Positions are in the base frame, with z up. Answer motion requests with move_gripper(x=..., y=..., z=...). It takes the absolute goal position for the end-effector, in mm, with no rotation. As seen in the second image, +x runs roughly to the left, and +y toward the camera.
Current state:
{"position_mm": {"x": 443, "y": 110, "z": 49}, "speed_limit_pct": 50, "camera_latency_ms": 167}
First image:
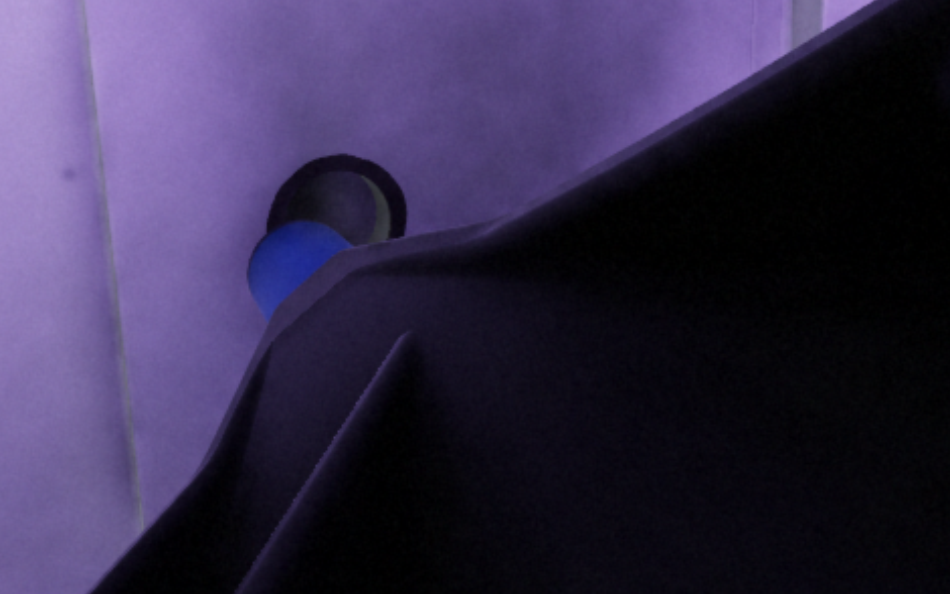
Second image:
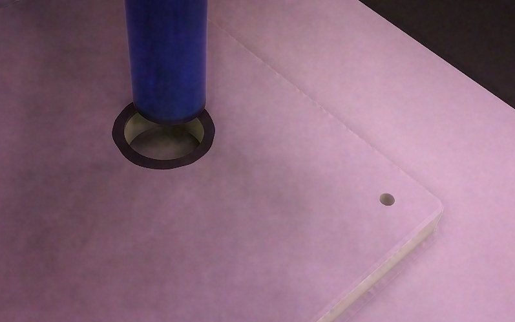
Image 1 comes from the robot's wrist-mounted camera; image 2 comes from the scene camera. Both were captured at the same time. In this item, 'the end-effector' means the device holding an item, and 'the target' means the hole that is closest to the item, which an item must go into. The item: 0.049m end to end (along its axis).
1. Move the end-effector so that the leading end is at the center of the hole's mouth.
move_gripper(x=444, y=119, z=49)
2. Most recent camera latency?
167 ms
